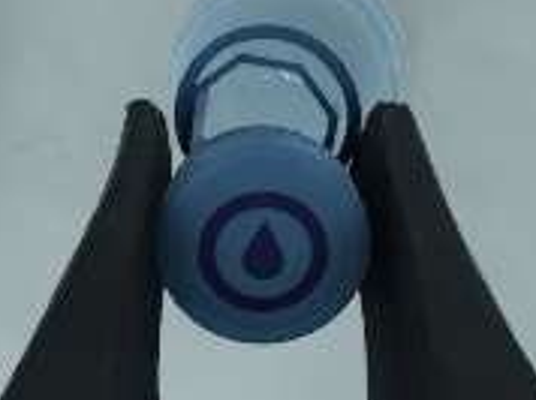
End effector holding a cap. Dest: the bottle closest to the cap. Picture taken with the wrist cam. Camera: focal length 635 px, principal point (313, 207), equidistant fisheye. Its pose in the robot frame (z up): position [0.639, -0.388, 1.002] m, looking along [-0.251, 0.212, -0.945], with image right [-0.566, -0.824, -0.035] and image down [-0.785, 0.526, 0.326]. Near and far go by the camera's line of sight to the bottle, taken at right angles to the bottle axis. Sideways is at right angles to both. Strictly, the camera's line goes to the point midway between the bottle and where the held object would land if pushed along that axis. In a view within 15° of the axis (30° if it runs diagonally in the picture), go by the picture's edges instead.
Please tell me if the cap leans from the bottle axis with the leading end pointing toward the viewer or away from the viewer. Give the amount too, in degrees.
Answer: 4 deg away

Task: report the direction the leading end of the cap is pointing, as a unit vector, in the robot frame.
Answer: [0.07, 0.12, -0.99]

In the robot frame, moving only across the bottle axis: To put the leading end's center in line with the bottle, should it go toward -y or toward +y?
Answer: -y

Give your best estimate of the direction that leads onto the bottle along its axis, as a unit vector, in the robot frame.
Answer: [0.00, 0.00, -1.00]

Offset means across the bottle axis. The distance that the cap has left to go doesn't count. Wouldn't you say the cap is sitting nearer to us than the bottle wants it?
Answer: No

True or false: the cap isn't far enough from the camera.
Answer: False

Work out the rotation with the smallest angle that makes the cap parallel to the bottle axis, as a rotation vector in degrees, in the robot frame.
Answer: [-7, 4, 0]

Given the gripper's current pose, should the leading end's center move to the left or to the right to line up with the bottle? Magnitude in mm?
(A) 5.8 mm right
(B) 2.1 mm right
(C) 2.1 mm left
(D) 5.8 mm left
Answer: D

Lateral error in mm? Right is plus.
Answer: 5.8 mm

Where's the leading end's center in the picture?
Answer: (261, 221)

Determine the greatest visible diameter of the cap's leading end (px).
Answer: 197

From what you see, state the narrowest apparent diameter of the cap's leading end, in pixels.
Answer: 184

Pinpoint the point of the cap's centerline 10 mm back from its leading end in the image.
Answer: (262, 245)

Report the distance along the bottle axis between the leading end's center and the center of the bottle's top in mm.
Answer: Hard to tell when looking along the axis: probably 0 to 8 mm. A side view would settle it.

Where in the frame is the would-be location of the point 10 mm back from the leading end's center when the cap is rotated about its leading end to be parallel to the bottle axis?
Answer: (253, 246)

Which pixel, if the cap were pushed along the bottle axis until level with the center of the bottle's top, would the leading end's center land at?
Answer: (263, 215)
